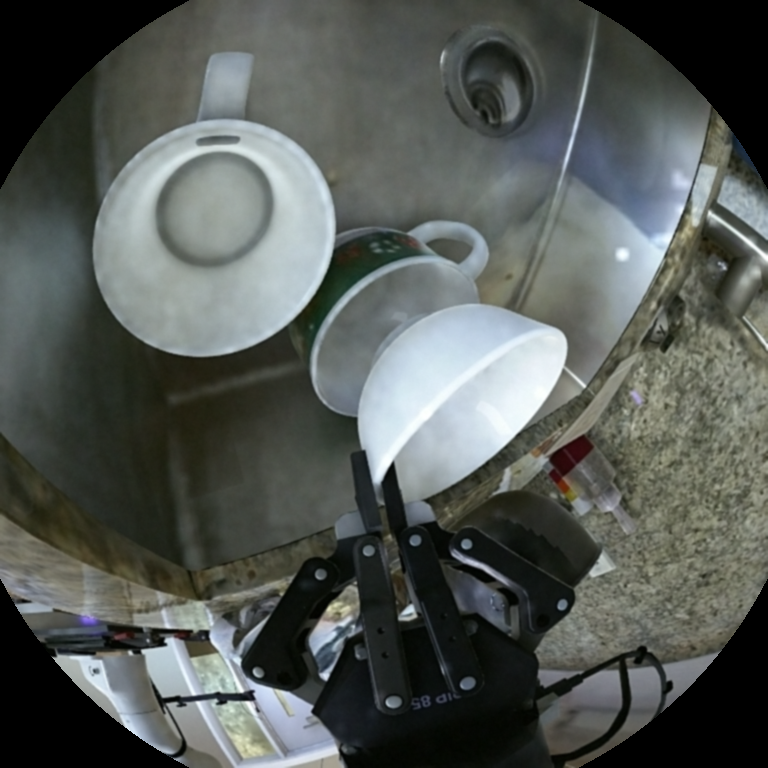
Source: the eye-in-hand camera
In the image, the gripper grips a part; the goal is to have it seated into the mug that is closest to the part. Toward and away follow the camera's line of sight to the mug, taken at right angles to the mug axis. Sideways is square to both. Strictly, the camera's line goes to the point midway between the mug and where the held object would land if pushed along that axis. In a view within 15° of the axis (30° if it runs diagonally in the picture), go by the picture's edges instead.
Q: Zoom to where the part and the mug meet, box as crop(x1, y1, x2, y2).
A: crop(200, 180, 510, 490)
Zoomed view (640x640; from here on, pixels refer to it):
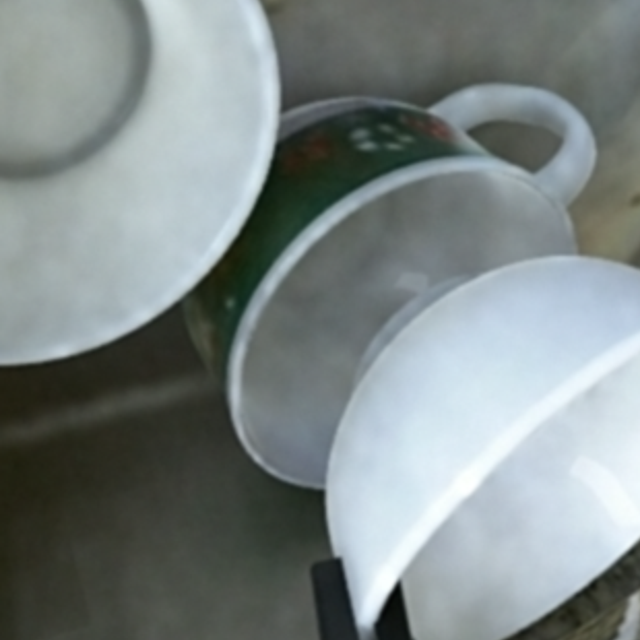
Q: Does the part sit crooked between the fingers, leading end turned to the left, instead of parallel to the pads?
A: Yes
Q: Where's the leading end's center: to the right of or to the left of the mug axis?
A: Right
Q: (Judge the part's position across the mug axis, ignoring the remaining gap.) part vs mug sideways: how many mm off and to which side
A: 2 mm, right
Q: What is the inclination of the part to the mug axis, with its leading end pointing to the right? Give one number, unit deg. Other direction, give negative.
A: -1
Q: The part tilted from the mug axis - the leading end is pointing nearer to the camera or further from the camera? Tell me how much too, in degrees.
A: 0°
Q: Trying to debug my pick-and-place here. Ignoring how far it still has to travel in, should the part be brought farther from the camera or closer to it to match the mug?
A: Closer
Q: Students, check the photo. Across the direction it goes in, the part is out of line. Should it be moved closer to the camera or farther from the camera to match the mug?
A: Closer
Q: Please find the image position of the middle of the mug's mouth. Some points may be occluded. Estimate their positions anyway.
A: (426, 350)
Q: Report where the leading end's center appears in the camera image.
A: (443, 362)
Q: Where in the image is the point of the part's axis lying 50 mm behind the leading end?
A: (549, 480)
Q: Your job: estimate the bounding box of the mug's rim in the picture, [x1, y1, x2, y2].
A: [241, 172, 573, 484]
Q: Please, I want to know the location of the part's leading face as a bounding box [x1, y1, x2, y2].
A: [350, 271, 526, 440]
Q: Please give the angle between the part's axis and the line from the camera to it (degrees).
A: 54°
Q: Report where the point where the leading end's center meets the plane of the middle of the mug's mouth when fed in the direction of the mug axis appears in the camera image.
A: (438, 356)
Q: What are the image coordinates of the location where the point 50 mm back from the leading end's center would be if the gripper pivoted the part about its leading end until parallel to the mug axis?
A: (547, 482)
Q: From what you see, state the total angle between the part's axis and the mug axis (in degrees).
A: 1°
